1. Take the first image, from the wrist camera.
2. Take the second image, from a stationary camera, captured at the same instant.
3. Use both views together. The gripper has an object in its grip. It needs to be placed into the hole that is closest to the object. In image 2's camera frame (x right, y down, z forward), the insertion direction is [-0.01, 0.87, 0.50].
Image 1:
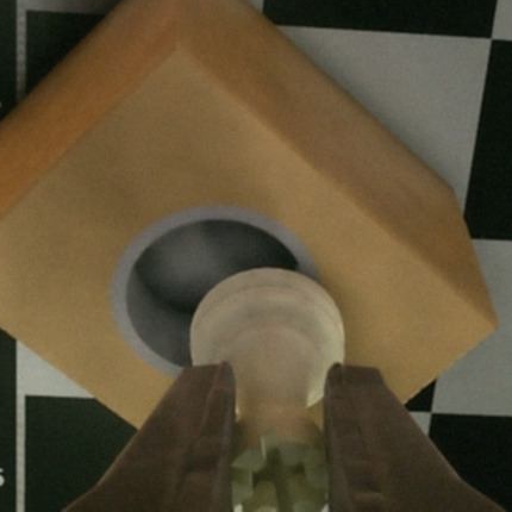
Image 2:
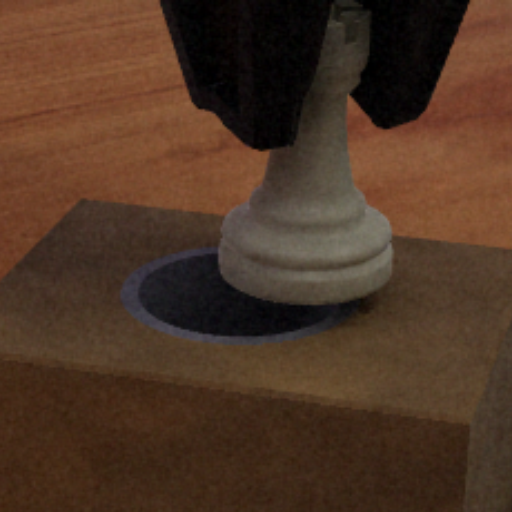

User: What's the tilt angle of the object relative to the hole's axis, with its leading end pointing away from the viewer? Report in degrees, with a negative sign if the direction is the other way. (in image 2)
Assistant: 0
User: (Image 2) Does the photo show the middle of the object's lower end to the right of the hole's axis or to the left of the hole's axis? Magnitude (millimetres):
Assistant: right, 6.7 mm
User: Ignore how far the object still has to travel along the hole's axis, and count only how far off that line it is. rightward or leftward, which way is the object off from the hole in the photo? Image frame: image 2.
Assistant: rightward
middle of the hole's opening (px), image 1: (216, 298)
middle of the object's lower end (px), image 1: (266, 331)
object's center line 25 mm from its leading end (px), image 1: (277, 470)
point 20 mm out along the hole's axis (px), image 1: (217, 401)
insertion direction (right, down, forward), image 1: [-0.04, -0.43, 0.90]
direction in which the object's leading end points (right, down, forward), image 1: [-0.05, -0.43, 0.90]
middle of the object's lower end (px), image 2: (305, 271)
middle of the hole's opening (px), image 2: (240, 292)
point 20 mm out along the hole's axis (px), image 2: (242, 107)
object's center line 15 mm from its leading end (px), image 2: (309, 131)
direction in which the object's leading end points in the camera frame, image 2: [-0.02, 0.87, 0.49]
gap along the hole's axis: 2.5 mm
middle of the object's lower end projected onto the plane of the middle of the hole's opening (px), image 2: (304, 293)
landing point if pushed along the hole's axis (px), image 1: (265, 320)
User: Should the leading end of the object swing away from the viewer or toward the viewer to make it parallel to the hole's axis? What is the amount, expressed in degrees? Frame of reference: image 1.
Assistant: 0 degrees
